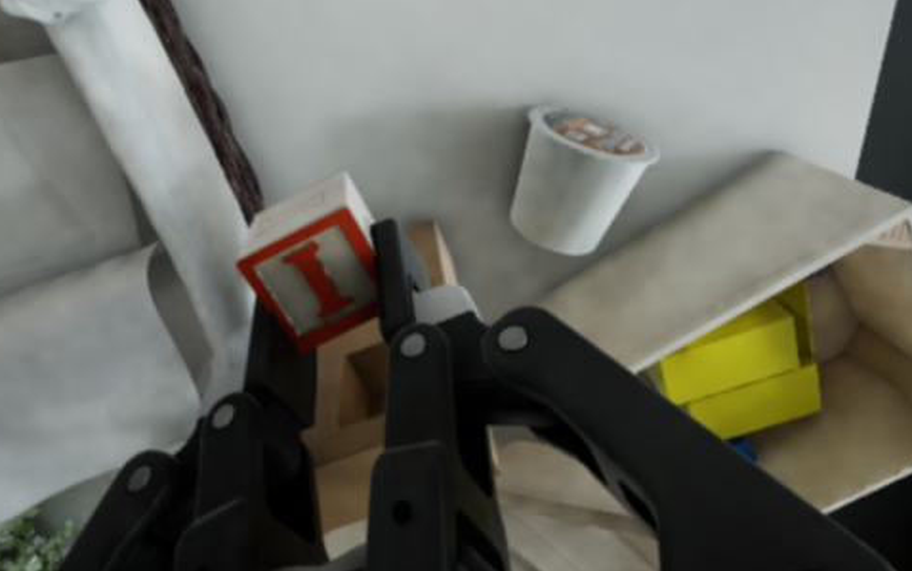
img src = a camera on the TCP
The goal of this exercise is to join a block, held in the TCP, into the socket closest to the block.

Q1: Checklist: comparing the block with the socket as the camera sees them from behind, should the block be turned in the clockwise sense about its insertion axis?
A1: Yes

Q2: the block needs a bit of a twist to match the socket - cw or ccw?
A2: cw

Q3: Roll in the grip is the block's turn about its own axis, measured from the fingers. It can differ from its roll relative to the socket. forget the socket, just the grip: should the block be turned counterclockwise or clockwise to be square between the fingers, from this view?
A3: clockwise

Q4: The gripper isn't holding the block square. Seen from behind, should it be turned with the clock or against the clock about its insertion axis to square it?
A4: It should be turned with the clock.

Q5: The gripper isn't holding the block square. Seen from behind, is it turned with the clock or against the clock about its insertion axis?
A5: It's turned against the clock.

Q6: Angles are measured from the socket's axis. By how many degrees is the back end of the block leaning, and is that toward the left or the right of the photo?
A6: 3°, toward the left.

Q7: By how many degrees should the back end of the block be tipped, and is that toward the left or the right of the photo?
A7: 3°, toward the right.

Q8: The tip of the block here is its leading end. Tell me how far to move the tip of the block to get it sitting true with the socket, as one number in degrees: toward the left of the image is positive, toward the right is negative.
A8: 3°
